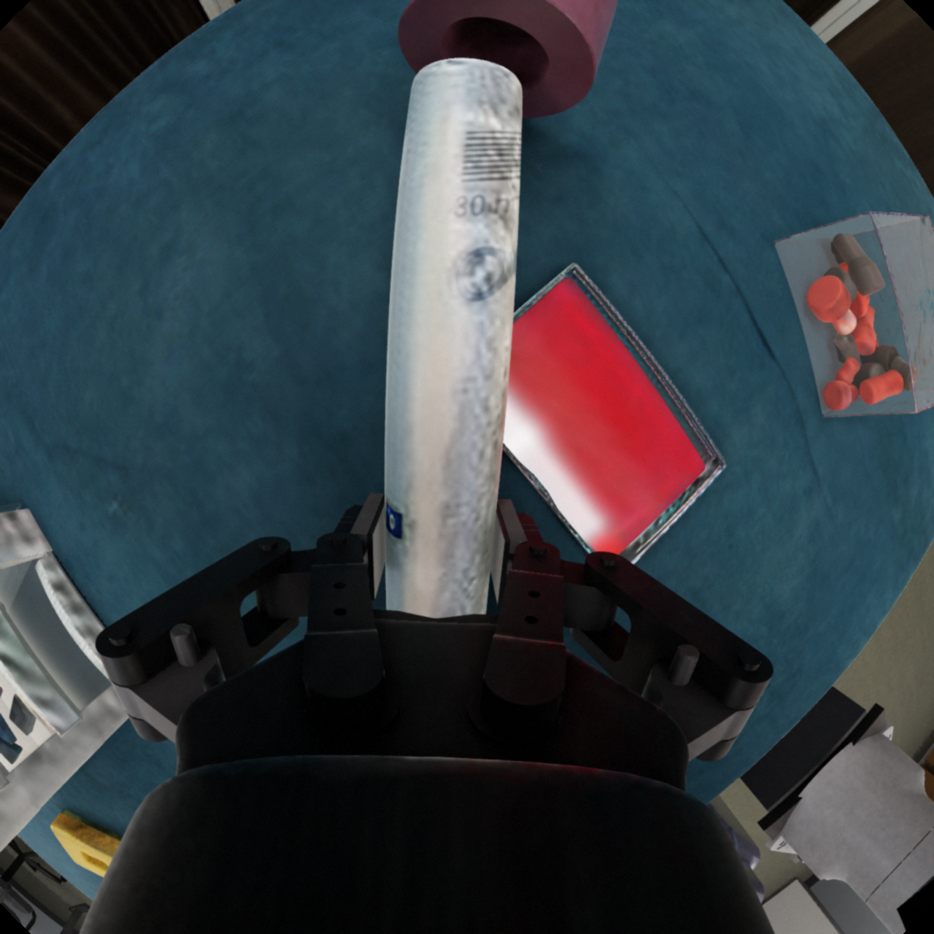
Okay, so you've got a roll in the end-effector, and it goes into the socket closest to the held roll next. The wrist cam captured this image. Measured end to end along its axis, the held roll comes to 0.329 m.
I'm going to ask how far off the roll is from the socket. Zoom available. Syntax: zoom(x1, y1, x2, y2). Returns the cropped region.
zoom(180, 0, 720, 540)
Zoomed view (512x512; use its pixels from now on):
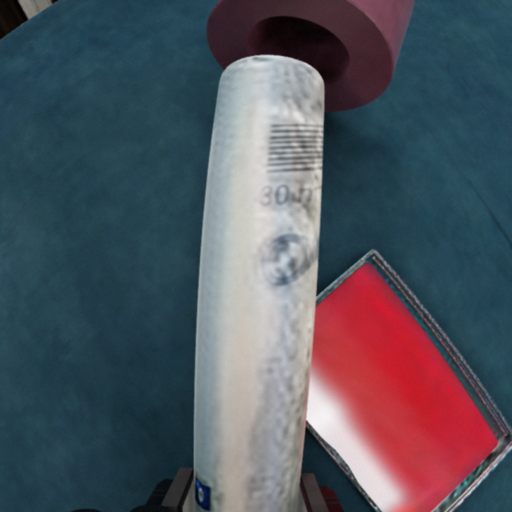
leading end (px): (272, 79)
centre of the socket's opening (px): (296, 54)
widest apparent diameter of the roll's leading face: 102 px
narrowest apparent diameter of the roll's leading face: 48 px
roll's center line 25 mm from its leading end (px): (267, 138)
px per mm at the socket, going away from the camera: 1.8
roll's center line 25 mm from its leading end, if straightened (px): (248, 128)
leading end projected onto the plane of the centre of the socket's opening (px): (286, 52)

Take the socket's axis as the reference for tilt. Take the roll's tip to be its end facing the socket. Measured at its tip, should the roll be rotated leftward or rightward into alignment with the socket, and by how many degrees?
Rightward, 16.4°

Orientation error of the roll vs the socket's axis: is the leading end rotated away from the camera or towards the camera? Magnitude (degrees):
8.0° towards

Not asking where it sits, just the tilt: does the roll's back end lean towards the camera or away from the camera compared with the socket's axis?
away

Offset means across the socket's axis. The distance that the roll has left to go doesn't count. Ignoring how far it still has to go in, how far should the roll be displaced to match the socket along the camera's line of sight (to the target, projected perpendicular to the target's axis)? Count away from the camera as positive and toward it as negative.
-1.5 mm

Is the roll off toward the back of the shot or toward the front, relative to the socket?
Toward the back
